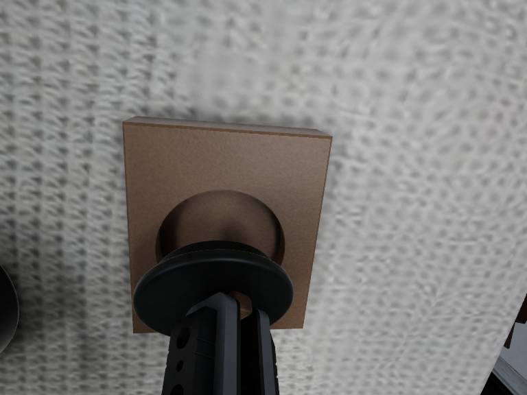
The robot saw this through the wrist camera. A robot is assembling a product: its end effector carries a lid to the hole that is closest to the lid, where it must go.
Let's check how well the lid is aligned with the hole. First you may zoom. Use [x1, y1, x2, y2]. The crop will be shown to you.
[100, 155, 340, 395]
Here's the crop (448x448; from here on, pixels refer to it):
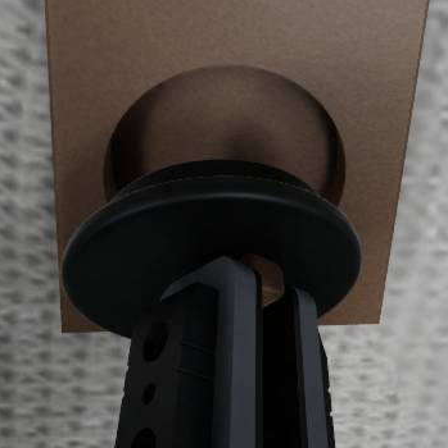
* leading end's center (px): (216,230)
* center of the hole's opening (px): (227,178)
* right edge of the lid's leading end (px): (326,224)
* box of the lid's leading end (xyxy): [100, 158, 327, 287]
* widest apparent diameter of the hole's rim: 243 px
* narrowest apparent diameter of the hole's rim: 212 px
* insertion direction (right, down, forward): [-0.14, -0.33, 0.93]
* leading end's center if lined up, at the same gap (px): (229,230)
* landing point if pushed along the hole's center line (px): (216,178)
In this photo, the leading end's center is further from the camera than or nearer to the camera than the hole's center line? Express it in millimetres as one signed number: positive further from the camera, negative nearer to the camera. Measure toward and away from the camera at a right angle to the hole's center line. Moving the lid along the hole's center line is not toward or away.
0
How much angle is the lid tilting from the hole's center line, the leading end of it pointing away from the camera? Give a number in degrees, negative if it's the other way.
-23
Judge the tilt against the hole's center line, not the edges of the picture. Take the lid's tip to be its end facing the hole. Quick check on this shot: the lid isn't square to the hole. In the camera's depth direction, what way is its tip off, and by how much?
Toward the camera, 23°
